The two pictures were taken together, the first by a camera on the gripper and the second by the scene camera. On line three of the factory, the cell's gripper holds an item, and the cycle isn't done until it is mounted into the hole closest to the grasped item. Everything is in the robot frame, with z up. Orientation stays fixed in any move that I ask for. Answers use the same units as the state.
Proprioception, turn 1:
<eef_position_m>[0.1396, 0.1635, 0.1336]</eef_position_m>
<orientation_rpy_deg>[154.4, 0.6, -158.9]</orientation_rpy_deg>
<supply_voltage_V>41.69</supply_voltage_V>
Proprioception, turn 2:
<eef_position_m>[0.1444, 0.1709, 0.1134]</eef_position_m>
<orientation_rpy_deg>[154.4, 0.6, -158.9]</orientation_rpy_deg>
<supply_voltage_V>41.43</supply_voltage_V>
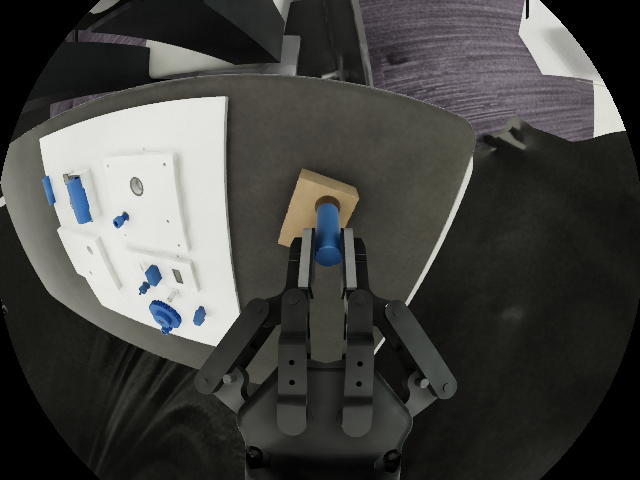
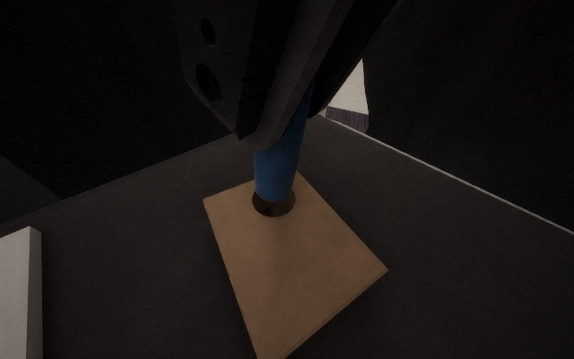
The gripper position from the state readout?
[0.1444, 0.1709, 0.1134]
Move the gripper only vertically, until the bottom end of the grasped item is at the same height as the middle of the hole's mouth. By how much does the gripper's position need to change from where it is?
[0.0000, 0.0000, -0.0076]
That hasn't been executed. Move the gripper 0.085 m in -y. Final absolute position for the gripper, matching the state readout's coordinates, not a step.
[0.1444, 0.0859, 0.1134]
